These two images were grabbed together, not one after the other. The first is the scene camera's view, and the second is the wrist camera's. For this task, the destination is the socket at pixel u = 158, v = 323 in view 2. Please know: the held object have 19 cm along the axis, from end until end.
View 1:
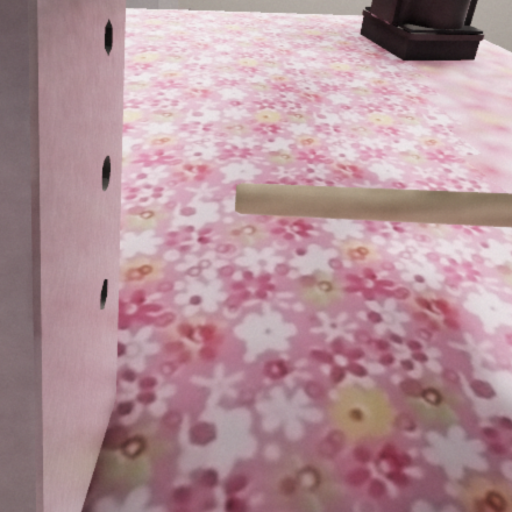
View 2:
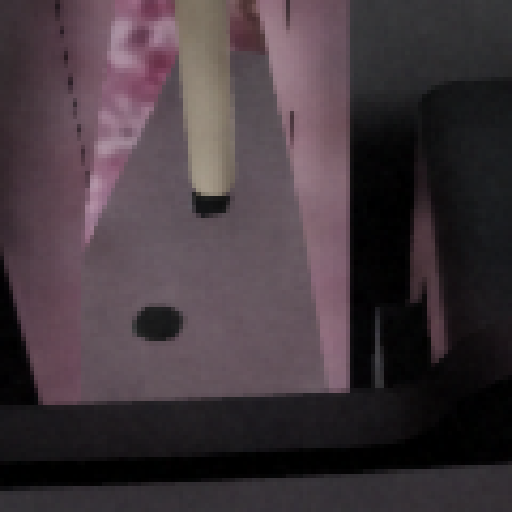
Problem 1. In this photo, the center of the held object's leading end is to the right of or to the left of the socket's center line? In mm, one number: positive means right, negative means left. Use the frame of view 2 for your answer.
7.1
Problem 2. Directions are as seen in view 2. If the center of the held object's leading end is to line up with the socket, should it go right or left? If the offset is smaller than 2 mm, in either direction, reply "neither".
left
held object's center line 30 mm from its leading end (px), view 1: (431, 206)
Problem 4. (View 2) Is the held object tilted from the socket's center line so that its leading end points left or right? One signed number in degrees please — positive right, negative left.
0
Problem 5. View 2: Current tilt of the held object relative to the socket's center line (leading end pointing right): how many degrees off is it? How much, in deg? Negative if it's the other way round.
0
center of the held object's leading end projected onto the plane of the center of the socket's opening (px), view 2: (226, 330)
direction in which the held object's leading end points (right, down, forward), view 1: [-0.99, -0.06, -0.13]
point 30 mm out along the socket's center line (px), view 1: (297, 184)
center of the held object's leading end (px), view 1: (235, 198)
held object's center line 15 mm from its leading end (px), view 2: (205, 62)
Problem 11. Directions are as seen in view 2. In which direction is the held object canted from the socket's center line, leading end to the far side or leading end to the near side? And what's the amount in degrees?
far side, 1°
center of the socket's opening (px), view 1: (106, 173)
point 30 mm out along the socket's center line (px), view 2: (132, 95)
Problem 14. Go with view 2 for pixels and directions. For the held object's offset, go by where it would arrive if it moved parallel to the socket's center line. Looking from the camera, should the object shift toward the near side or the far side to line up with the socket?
Far side
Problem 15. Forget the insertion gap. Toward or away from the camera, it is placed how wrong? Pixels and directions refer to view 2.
Too much toward the camera
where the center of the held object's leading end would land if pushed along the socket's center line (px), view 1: (93, 190)
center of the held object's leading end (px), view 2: (213, 184)
